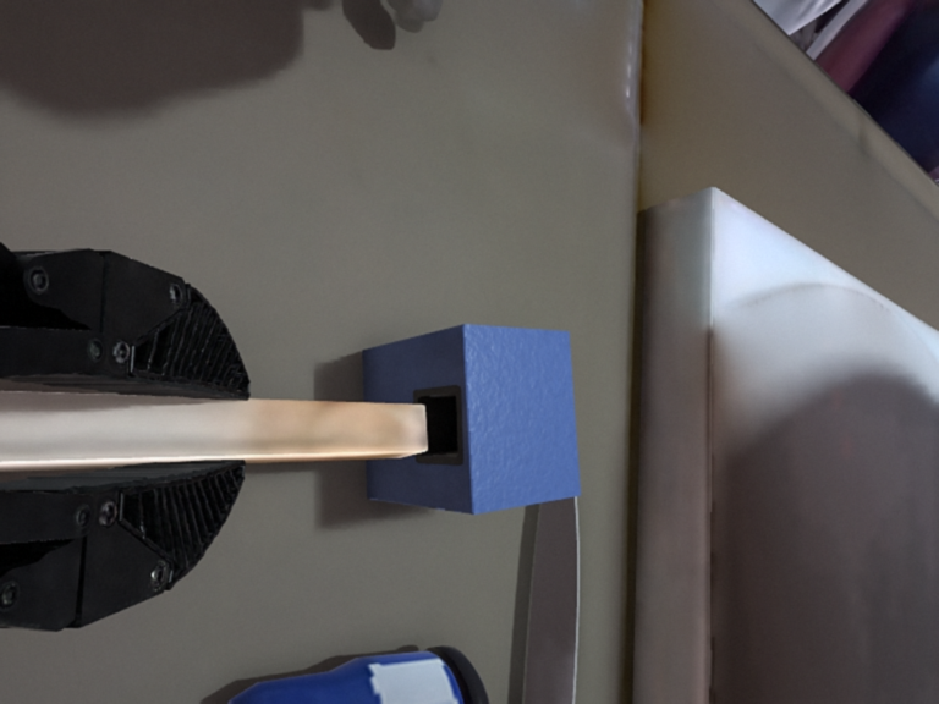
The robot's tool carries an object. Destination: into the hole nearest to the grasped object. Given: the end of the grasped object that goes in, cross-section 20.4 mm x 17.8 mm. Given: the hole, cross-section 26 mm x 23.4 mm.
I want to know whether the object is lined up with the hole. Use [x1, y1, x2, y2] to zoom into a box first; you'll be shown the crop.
[200, 250, 510, 560]
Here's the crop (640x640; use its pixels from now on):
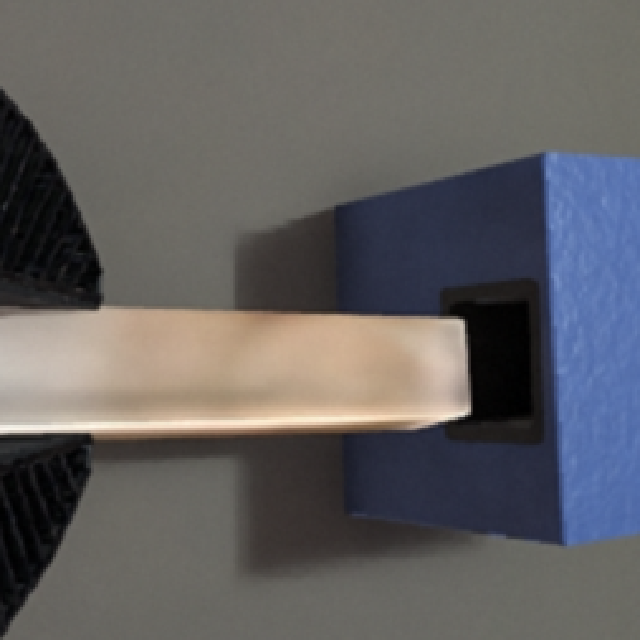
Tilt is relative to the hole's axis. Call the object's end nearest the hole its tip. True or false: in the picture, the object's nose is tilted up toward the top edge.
False
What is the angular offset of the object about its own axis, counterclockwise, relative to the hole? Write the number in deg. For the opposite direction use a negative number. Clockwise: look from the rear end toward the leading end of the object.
+9
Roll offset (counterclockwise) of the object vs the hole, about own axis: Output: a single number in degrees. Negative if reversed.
+9
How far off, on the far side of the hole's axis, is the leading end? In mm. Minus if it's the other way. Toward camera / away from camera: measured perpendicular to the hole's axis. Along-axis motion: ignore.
+6.5
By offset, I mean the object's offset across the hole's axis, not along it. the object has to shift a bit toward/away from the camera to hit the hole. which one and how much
toward, 6.5 mm
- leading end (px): (441, 374)
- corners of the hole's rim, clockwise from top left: (448, 303), (528, 294), (535, 428), (453, 425)
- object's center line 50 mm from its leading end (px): (178, 373)
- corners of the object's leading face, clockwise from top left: (411, 337), (467, 317), (475, 414), (417, 429)
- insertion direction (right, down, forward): [0.79, 0.03, 0.62]
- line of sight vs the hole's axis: 55°
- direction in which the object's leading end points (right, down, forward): [0.79, 0.08, 0.61]
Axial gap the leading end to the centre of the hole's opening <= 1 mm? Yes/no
no
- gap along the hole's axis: 6.3 mm
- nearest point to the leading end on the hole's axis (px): (461, 364)
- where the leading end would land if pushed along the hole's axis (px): (470, 372)
